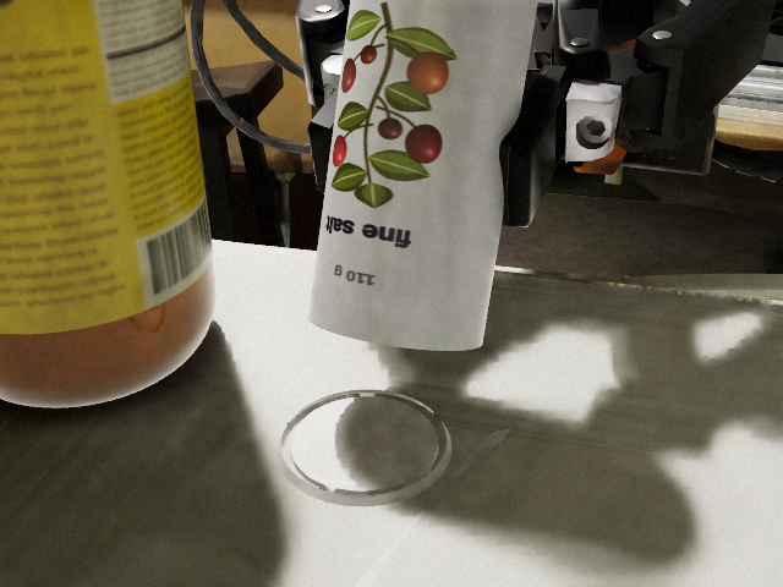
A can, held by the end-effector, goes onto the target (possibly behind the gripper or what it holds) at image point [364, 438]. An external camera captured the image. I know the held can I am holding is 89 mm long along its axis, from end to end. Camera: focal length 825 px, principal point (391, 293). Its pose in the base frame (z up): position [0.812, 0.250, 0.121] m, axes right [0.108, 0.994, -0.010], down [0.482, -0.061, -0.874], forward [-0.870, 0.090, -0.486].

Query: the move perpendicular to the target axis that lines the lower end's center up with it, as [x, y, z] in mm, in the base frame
[11.9, -8.8, 0.0]

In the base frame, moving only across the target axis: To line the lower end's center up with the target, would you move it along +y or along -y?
-y

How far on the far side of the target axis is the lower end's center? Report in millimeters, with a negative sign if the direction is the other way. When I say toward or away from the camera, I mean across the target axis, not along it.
+12.6

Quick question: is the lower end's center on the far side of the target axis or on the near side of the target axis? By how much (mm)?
12.6 mm to the far side

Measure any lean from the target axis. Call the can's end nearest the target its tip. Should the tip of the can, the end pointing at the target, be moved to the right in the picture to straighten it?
Yes

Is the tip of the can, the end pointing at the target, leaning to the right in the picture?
No

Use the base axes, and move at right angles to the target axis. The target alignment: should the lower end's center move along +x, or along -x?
+x

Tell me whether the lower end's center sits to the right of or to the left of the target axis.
Right

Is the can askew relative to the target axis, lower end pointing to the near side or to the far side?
Near side

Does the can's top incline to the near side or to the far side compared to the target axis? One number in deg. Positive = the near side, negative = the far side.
-21.0

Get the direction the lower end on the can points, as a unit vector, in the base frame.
[0.34, -0.19, -0.92]

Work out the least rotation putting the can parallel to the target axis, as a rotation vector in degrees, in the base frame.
[11, 20, 0]
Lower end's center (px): (395, 329)
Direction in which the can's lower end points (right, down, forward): [-0.14, 0.98, 0.14]
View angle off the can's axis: 79.8°
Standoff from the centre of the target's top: 21.7 mm
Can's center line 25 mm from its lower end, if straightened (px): (394, 230)
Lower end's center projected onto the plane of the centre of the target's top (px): (396, 405)
